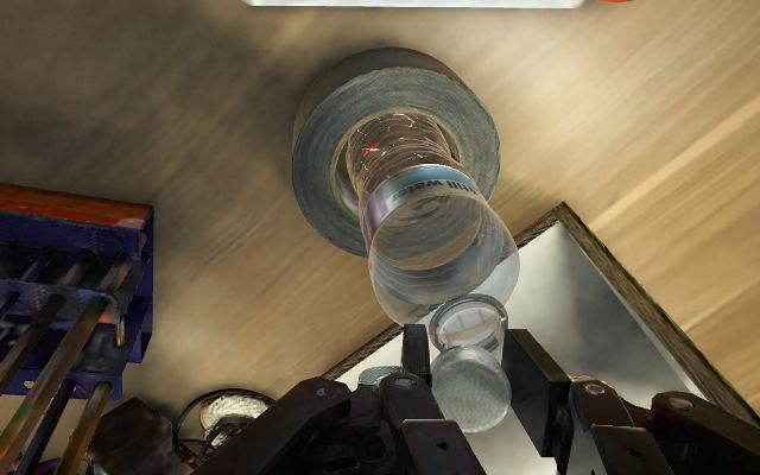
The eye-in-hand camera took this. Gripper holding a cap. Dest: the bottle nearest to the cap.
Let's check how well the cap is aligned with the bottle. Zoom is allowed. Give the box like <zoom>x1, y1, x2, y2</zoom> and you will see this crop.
<zoom>380, 280, 570, 470</zoom>
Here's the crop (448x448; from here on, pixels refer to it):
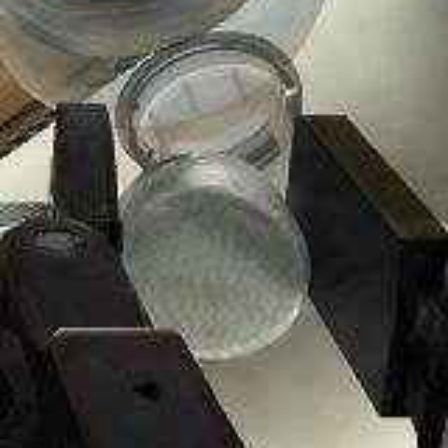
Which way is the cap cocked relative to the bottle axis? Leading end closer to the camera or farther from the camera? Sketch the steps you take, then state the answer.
If it were straight, the cap would be seen about 51° from end-on
It's seen about 32° from end-on
Its rear end leans 51 - 32 = 19° closer to the camera, so its leading end points farther from the camera
Answer: farther
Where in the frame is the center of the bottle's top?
[227, 155]
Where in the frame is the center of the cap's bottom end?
[199, 239]
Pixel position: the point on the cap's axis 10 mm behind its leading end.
[213, 279]
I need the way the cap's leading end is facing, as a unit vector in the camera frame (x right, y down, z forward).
[-0.02, -0.25, 0.97]
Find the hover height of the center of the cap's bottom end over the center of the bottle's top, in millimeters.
14.8
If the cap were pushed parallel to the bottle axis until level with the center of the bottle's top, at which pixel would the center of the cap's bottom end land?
[173, 162]
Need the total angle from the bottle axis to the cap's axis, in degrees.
19
